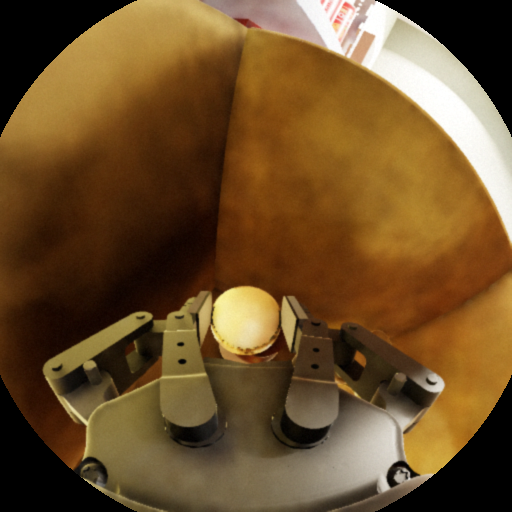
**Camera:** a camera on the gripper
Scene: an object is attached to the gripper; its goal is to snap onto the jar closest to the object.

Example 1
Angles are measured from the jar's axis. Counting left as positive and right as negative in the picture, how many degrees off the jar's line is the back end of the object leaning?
14°
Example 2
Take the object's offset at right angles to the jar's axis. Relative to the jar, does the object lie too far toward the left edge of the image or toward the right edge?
It lies too far toward the left edge.
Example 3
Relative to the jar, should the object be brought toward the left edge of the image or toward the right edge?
It should be brought toward the right edge.
